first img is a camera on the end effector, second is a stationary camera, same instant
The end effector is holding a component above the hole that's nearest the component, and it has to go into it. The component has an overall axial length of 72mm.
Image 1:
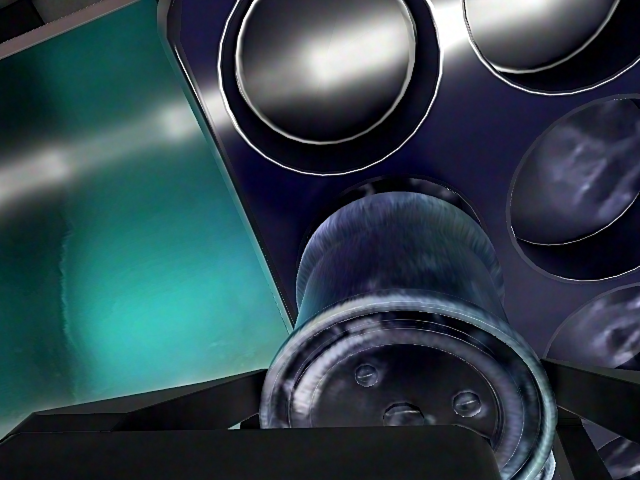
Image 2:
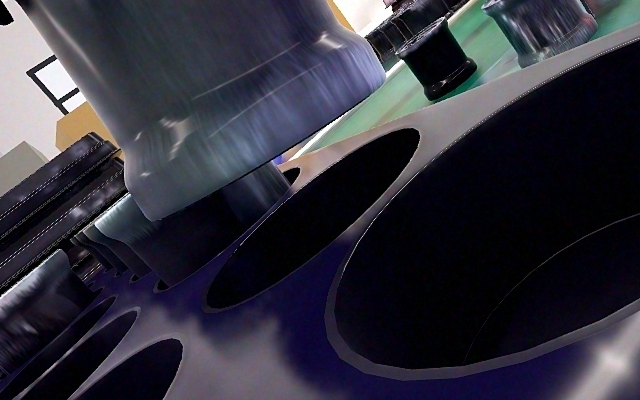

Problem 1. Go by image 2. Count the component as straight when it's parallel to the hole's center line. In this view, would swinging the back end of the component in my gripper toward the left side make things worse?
No

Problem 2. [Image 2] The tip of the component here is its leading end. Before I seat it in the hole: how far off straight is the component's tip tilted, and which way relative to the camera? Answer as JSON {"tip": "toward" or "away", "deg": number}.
{"tip": "toward", "deg": 2}

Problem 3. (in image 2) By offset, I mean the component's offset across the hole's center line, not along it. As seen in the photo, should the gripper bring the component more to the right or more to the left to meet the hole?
It should bring it more to the left.

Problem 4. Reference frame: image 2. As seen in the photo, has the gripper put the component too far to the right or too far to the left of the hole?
It has put it too far to the right.

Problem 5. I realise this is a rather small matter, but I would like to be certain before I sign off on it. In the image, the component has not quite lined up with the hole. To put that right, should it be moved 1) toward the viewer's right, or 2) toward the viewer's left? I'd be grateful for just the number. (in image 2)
2

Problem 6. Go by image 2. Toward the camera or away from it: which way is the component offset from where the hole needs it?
Toward

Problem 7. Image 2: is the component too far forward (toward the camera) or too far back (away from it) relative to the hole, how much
too far forward, 3.3 mm
